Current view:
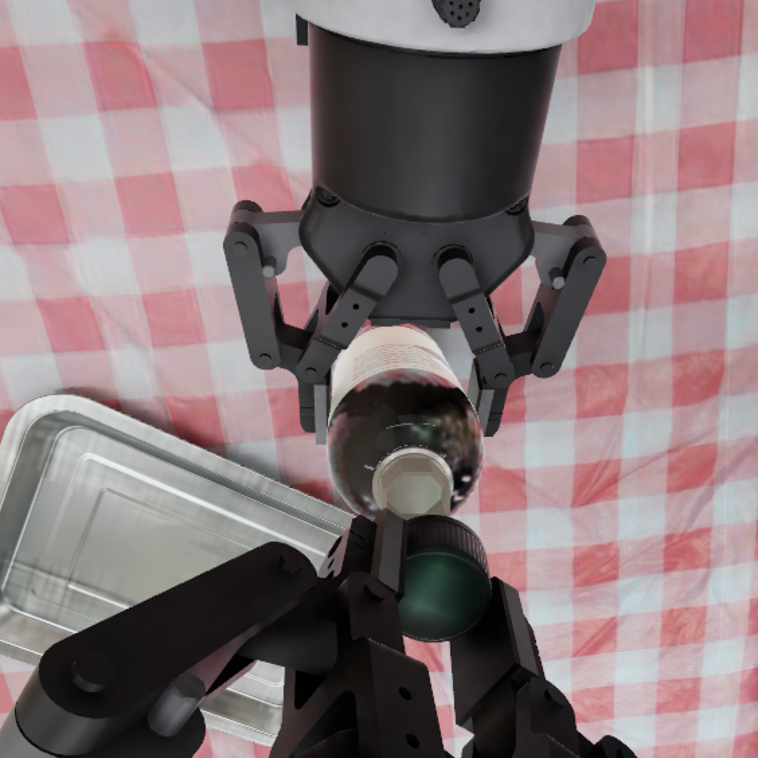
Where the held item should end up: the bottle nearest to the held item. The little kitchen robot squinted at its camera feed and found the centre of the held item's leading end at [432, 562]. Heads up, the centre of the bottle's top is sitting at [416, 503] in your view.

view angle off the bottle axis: 25 degrees
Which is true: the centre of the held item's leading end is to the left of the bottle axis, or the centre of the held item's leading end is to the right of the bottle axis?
right
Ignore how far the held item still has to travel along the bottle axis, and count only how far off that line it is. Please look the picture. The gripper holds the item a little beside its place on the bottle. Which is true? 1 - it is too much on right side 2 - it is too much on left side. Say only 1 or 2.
1
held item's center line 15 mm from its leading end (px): [433, 593]
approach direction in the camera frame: [-0.05, -0.38, 0.92]
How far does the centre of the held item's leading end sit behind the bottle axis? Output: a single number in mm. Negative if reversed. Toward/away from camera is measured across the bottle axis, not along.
-2
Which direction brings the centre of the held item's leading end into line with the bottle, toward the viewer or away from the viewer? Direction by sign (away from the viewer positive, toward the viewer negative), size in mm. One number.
2
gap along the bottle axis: 44 mm
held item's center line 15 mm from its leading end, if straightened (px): [438, 591]
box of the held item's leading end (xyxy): [378, 514, 486, 607]
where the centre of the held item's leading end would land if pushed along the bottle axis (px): [418, 498]
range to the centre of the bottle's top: 22.9 cm
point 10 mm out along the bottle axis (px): [419, 516]
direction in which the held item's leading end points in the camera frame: [0.04, -0.41, 0.91]
